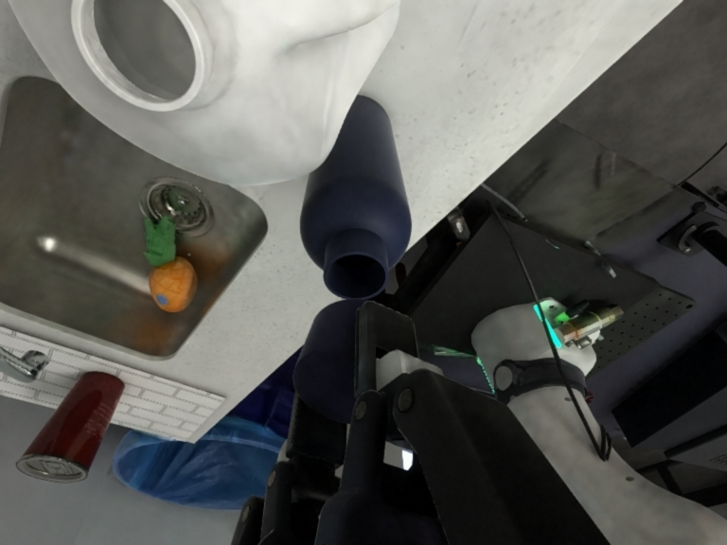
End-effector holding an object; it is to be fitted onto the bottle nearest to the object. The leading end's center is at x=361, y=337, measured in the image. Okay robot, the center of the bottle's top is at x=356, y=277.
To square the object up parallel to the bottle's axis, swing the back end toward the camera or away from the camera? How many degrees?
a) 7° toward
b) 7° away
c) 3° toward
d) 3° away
b
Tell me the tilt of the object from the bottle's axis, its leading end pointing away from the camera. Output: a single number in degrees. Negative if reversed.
7
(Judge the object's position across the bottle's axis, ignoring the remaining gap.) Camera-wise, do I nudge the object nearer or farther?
farther
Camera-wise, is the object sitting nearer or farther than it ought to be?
nearer
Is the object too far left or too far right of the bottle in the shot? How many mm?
Right, 2 mm
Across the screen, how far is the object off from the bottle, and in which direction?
2 mm to the right
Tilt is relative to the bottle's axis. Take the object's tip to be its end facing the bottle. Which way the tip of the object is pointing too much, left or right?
It points too much to the right.
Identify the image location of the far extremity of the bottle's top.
x=356, y=300
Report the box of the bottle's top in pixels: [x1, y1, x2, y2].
[323, 251, 388, 300]
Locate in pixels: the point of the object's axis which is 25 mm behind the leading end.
x=350, y=385
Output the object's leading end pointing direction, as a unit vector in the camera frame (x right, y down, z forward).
[0.15, -0.56, 0.82]
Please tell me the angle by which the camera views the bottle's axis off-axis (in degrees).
42°
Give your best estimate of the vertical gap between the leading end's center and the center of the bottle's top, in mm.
52 mm
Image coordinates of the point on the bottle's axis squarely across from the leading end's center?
x=356, y=356
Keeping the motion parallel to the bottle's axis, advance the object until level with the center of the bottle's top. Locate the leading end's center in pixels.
x=359, y=259
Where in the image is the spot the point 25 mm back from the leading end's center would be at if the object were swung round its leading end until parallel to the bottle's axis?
x=362, y=391
